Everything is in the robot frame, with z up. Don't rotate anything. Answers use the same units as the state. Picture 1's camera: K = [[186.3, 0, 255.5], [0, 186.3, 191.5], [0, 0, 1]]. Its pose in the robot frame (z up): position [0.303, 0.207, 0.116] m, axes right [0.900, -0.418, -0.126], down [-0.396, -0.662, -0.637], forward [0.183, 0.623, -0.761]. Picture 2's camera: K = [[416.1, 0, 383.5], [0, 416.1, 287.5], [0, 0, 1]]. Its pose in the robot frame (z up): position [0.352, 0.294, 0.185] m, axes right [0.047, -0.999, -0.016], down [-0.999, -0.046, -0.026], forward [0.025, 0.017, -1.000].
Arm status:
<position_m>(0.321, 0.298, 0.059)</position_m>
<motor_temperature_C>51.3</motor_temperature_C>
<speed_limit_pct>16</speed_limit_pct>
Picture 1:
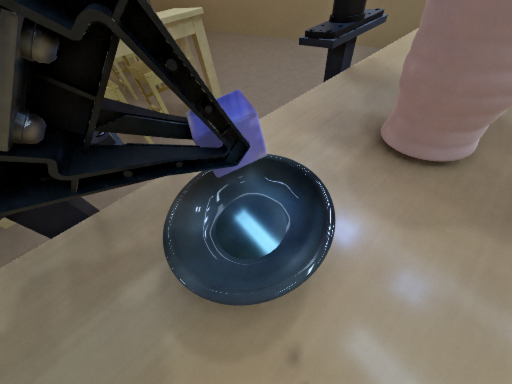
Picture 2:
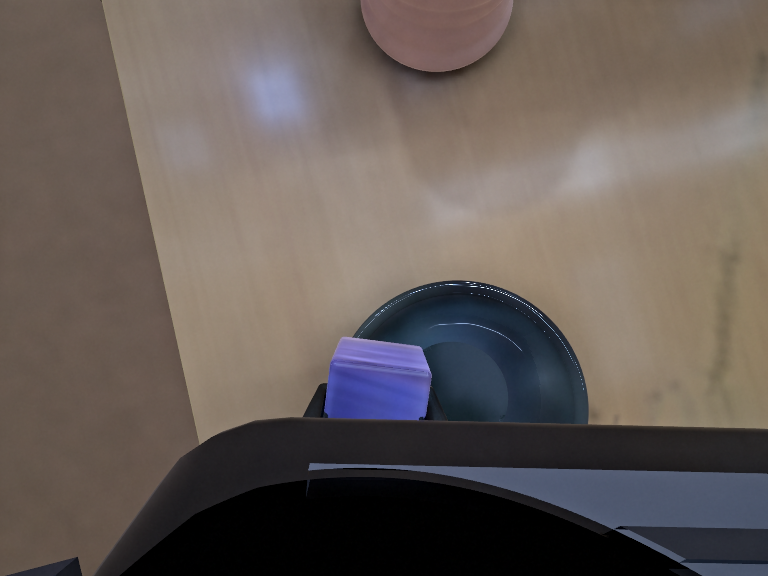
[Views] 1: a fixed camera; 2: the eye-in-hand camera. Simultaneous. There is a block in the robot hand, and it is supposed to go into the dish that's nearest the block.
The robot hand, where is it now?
(0.321, 0.298, 0.059)
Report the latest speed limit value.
16%
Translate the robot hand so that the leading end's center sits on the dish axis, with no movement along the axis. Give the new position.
(0.312, 0.268, 0.059)
